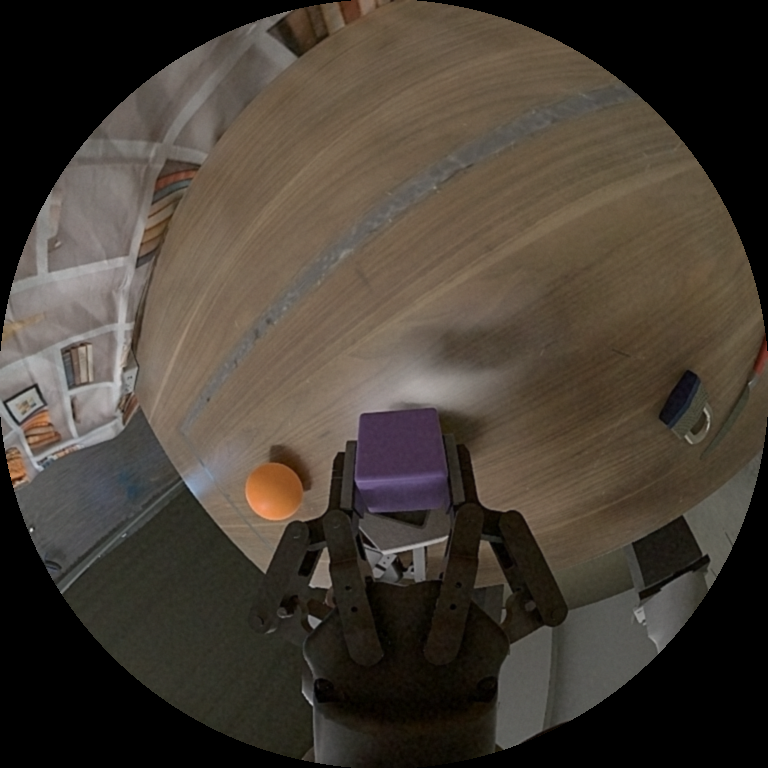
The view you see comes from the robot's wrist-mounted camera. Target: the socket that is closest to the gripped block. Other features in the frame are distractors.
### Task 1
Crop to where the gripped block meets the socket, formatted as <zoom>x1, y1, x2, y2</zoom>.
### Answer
<zoom>300, 420, 480, 600</zoom>
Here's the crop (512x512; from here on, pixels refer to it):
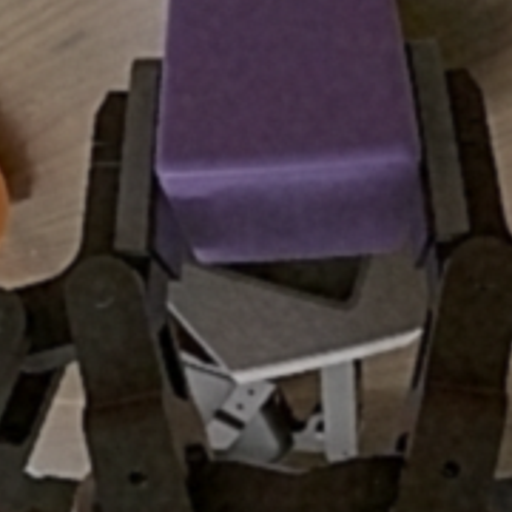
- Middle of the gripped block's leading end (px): (296, 171)
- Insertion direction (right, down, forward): [0.08, 0.65, 0.75]
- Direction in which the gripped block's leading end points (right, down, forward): [0.12, 0.74, 0.66]
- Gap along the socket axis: 30.0 mm
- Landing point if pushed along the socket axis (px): (297, 212)
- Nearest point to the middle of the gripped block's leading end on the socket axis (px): (287, 160)
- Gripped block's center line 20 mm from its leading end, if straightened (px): (294, 135)
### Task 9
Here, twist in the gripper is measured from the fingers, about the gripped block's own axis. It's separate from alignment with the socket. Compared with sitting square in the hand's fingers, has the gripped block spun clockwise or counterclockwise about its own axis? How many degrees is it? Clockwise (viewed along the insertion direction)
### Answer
0.8° counterclockwise
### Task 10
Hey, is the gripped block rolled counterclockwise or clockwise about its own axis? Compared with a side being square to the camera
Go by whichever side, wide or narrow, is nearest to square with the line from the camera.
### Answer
Clockwise
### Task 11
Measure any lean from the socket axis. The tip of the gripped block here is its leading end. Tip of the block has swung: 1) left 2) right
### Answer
2
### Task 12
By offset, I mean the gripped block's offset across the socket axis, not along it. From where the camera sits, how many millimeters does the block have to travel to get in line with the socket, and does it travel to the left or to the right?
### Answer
1.7 mm, to the left
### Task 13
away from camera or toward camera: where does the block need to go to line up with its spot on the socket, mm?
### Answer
away from camera, 2.6 mm
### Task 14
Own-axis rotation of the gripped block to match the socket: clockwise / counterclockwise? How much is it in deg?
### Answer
19.6° clockwise
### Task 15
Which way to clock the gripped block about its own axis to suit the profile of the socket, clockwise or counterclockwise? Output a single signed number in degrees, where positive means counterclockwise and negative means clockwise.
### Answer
-19.6
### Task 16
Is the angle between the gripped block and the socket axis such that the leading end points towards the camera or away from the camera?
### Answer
Towards
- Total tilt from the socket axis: 7.7°
